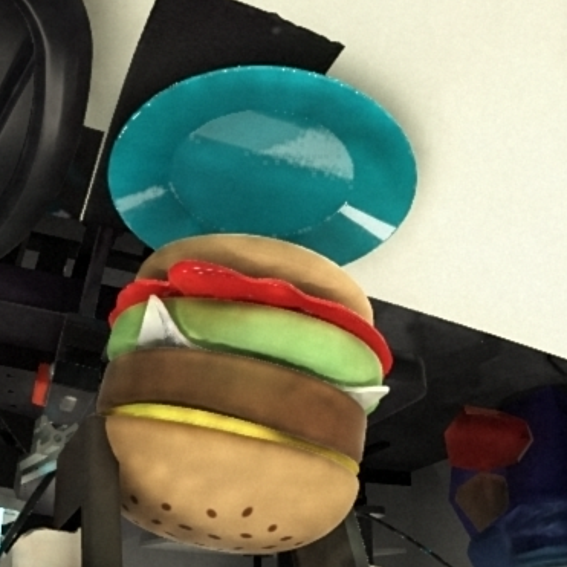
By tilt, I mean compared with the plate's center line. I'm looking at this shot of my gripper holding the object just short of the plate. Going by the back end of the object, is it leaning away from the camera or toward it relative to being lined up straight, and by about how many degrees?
Away from the camera, 5°
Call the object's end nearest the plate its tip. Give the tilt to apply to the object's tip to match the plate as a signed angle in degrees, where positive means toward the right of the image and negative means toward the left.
-9°
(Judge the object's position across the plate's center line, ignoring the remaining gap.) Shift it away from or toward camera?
Away
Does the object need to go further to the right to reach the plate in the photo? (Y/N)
Y
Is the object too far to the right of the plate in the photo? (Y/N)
N
